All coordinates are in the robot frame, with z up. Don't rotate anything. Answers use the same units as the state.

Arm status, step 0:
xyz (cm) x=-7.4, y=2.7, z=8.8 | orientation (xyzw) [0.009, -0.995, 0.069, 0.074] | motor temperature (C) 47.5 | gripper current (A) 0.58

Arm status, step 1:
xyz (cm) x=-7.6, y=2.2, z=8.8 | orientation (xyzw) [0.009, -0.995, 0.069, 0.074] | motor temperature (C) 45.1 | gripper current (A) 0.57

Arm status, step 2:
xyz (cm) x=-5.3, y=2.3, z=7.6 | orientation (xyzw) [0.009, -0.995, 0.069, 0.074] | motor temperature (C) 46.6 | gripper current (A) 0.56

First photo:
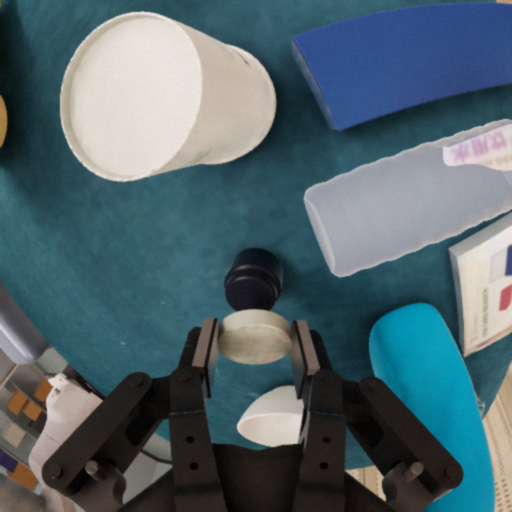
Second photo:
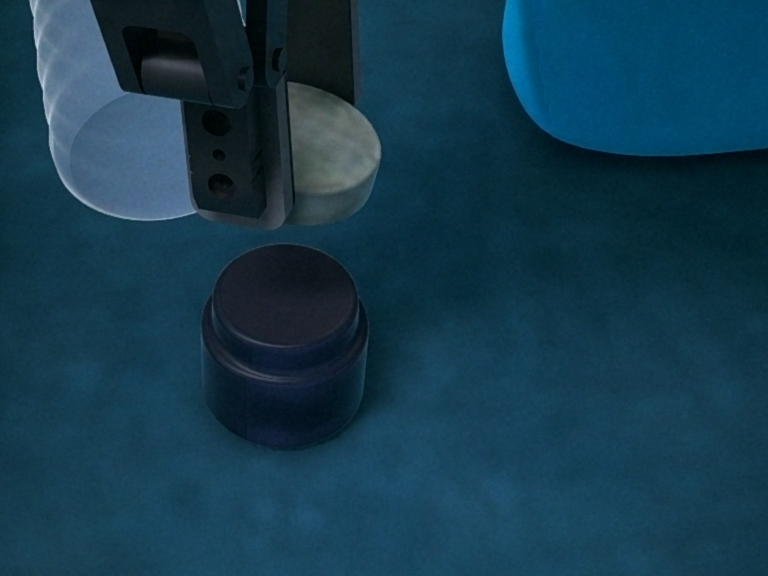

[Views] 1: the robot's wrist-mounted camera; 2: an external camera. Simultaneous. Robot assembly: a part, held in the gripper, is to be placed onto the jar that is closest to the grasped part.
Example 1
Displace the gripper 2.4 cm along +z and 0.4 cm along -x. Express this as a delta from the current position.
x=-0.4, y=0.0, z=2.4

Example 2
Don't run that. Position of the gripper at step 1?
x=-7.6, y=2.2, z=8.8
